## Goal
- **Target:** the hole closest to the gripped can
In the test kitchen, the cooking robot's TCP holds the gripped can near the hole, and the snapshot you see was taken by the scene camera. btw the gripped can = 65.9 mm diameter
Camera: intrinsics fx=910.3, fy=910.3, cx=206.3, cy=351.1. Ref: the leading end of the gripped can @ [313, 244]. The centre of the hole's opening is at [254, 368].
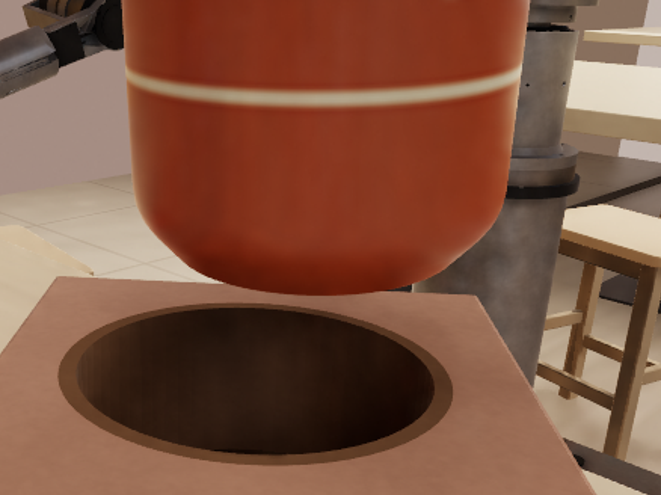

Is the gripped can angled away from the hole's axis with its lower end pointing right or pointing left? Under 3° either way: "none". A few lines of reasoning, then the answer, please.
Lower end at [313, 244]
30 mm back along its center line: [318, 79]
If it were straight, that would be at [325, 78]
The difference has a component of 7.1 px left
At about 5.81 px/mm, that's 7.1 / 5.81 = 1.2 mm
Its upper end leans asin(1.2 / 30) = 2° that way, so its lower end points right
=> none

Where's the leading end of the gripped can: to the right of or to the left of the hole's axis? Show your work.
Lower end at [313, 244], hole at [254, 368]
Gap along the axis ≈ 22.6 mm
Pushed straight in, it lands at [305, 356]
Its miss has a component of 50.7 px right
Scale that way ≈ 5.2 px/mm
Offset = 50.7 / 5.2 = 9.8 mm
=> Right

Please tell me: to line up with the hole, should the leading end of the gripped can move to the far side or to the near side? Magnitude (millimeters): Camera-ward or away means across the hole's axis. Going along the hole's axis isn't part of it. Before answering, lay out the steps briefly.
Lower end at [313, 244], hole at [254, 368]
Gap along the axis ≈ 22.6 mm
Pushed straight in, it lands at [305, 356]
Its miss has a component of 15.0 px to the far side
Scale that way ≈ 2.05 px/mm
Offset = 15.0 / 2.05 = 7.3 mm
=> Near side, 7.3 mm
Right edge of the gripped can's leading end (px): [459, 246]
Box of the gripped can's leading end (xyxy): [171, 203, 460, 299]
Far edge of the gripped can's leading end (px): [312, 203]
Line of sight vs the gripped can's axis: 71°
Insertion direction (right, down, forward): [-0.02, 0.92, 0.39]
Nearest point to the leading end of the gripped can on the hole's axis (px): [259, 253]
